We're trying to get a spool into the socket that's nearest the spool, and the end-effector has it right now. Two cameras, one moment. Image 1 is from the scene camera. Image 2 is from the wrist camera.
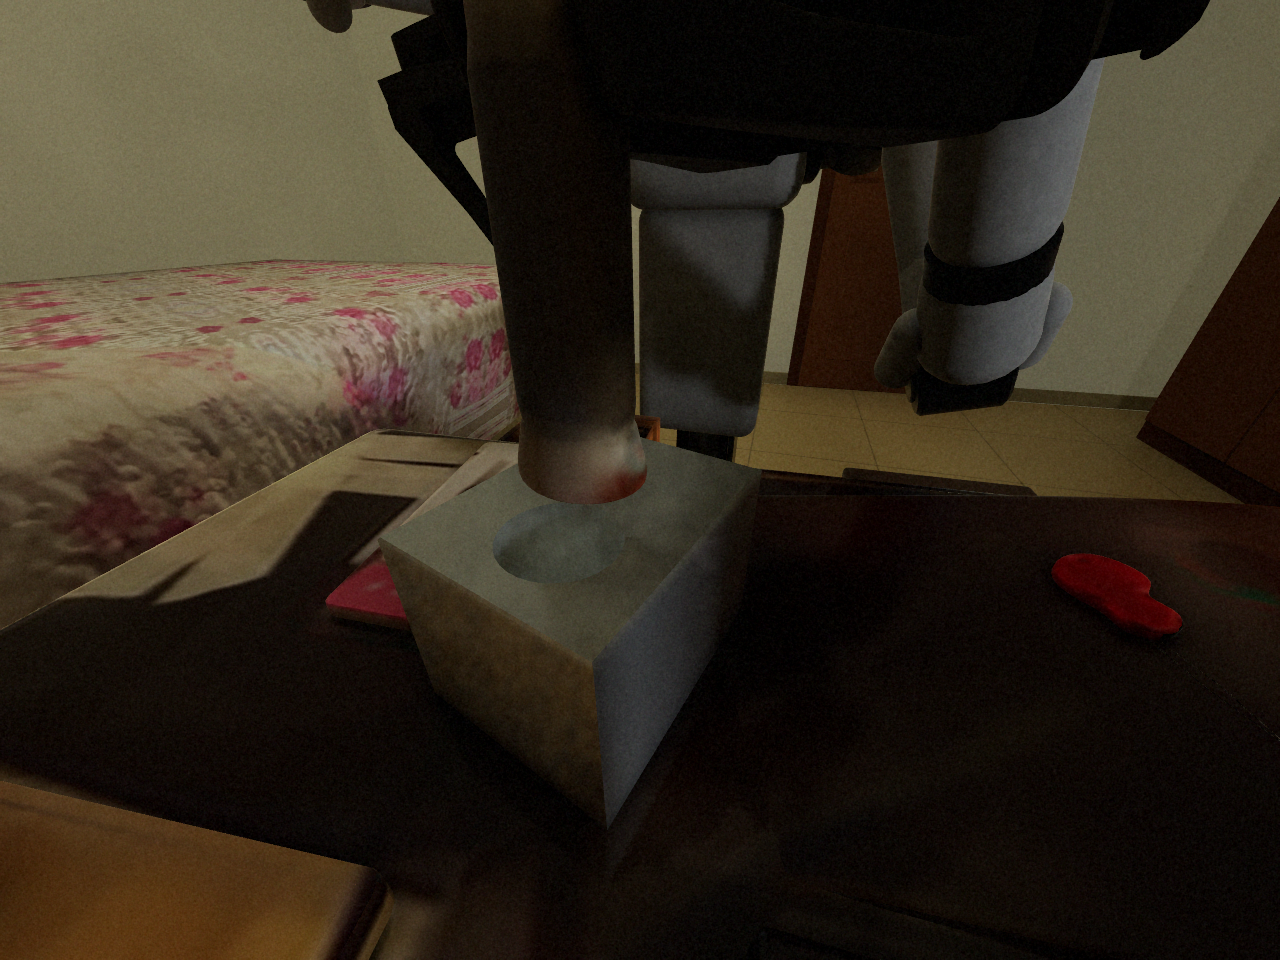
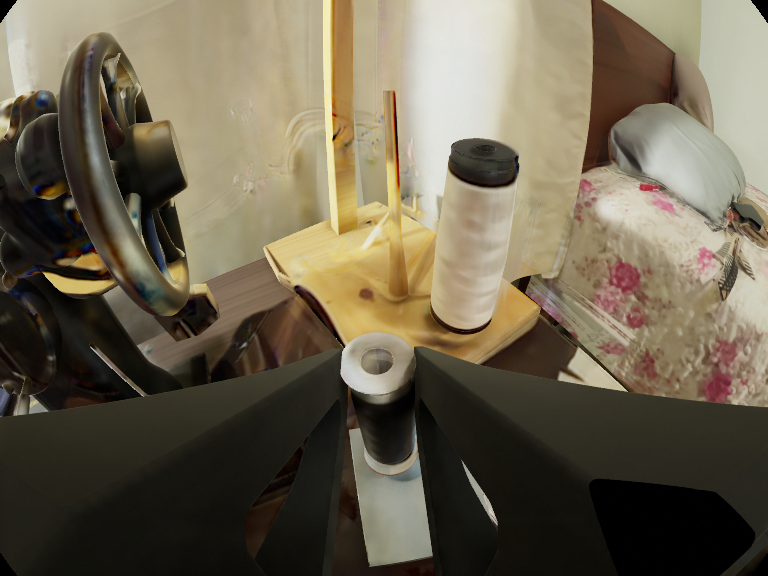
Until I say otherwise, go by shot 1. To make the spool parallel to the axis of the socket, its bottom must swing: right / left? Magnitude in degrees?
0°
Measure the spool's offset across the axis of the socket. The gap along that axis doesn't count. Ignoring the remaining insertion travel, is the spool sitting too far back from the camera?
No.
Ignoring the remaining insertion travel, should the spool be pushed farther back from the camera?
Yes.
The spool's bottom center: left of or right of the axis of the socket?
right
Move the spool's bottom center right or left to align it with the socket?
left
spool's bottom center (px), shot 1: [585, 473]
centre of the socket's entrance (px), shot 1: [559, 538]
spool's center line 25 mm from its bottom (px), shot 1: [574, 312]
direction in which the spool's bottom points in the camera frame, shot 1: [0.00, 0.86, 0.50]
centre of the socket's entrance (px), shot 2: [403, 456]
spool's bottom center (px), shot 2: [390, 453]
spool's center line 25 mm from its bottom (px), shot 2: [385, 427]
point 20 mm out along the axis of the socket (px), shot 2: [402, 439]
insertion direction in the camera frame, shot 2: [0.07, 0.76, 0.64]
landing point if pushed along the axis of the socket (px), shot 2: [392, 463]
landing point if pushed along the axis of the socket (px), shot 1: [590, 540]
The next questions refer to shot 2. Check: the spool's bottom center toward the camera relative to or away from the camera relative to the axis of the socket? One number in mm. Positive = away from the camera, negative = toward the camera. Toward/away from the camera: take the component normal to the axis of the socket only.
-3
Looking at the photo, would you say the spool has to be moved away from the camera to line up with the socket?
Yes
